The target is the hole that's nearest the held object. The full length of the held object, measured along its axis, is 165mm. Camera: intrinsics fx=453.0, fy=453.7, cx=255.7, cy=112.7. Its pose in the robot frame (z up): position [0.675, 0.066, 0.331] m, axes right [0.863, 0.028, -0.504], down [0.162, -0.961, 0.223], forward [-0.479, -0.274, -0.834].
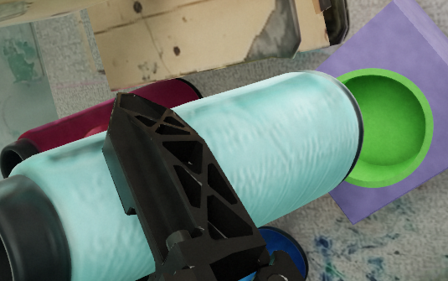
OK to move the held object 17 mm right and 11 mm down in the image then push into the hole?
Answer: Not yet. Tilt the held object's tail end 6° right and 3° down in the image, pivoting on its leading end. Then make that move, and guide it straight in.
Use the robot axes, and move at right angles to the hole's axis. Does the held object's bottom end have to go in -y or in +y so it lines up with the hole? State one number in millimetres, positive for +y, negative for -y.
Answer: -11
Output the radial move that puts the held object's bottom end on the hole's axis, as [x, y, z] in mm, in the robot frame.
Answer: [17.7, -10.9, 0.0]
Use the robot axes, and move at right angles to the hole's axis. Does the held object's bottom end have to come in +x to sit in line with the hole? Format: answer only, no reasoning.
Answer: Yes
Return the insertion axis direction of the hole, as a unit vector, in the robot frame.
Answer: [0.00, 0.00, -1.00]
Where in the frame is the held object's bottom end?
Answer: (303, 131)
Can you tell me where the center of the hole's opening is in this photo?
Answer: (367, 128)
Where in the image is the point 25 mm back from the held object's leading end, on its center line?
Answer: (278, 141)
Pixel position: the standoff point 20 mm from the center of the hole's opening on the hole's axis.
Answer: (357, 136)
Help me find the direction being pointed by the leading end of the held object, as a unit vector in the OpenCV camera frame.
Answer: [0.59, -0.16, 0.79]
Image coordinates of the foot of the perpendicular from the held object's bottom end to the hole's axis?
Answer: (332, 157)
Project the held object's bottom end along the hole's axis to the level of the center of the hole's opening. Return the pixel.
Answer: (342, 107)
